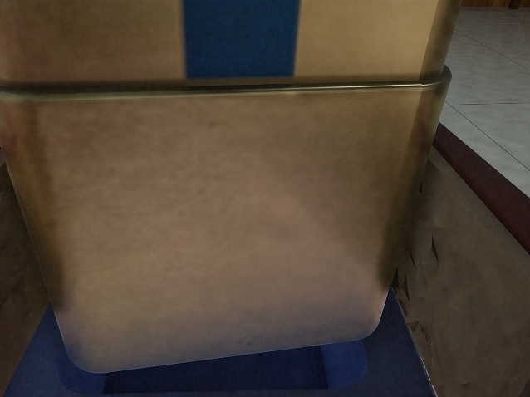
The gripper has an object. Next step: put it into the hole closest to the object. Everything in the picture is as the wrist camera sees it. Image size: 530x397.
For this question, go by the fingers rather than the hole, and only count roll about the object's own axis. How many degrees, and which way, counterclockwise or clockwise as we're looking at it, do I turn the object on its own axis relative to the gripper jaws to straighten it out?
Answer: 8 degrees clockwise
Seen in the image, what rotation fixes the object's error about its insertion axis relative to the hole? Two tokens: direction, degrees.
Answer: clockwise 7
